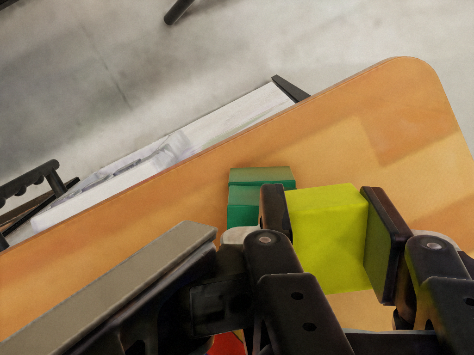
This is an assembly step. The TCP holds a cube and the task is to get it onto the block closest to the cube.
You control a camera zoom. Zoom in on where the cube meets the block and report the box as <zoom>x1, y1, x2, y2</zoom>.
<zoom>150, 65, 440, 355</zoom>
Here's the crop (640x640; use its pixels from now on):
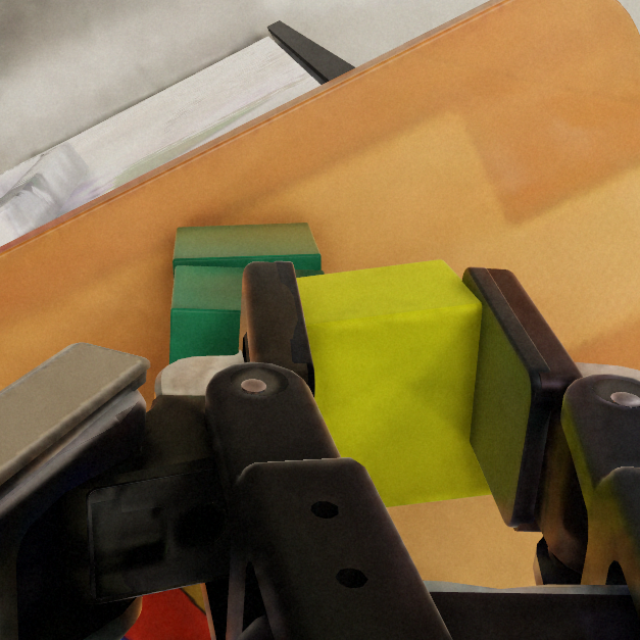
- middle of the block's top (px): (252, 391)
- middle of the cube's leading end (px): (364, 353)
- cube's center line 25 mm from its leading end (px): (390, 409)
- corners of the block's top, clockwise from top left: (169, 308), (342, 313), (332, 472), (165, 467)
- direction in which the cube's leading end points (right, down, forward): [0.00, -0.23, 0.97]
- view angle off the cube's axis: 20 degrees
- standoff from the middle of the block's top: 8.0 mm
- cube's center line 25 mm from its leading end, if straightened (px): (388, 410)
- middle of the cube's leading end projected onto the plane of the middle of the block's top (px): (358, 338)

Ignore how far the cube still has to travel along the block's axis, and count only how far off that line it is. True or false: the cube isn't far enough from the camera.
True

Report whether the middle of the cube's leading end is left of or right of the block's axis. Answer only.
right

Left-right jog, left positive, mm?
19.9 mm

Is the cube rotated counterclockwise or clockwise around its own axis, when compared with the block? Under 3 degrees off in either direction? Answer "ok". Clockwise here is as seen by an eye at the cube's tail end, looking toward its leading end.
counterclockwise

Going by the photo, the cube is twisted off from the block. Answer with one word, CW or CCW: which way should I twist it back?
CW
